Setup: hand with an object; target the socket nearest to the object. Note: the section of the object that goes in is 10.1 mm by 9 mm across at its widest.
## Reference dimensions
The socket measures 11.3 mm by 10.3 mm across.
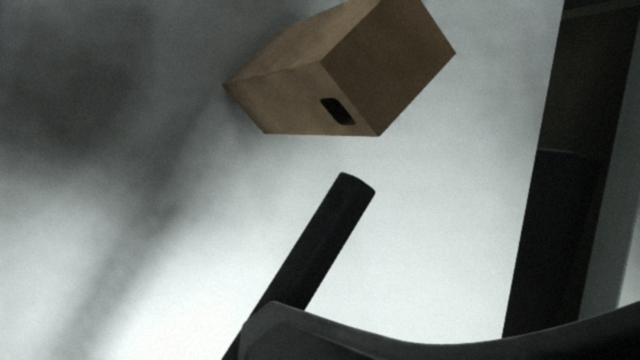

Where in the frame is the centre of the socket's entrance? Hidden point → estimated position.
[337, 111]
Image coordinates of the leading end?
[359, 180]
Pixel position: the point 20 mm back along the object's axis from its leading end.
[321, 242]
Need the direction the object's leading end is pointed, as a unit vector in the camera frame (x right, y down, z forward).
[0.53, -0.84, 0.09]
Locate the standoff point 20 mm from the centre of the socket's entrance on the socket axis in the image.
[290, 160]
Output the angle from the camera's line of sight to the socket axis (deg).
69
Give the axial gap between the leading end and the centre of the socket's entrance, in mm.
11
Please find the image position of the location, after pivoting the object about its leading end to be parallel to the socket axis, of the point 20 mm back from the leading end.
[311, 233]
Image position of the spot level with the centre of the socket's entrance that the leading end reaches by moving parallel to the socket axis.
[383, 153]
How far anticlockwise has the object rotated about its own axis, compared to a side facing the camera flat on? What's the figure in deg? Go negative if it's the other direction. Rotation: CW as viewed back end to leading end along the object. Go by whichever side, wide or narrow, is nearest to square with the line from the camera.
-33
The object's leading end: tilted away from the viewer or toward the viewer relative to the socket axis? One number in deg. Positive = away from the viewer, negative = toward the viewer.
-10
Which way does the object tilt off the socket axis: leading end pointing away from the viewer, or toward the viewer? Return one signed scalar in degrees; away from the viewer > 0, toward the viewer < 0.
-10
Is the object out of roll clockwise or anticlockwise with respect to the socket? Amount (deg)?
5° clockwise
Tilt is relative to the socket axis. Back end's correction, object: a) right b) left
b
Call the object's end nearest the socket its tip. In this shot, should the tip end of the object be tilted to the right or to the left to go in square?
It should be tilted to the right.
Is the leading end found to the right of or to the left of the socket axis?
Right
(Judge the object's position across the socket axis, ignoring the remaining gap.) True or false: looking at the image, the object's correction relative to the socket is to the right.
False
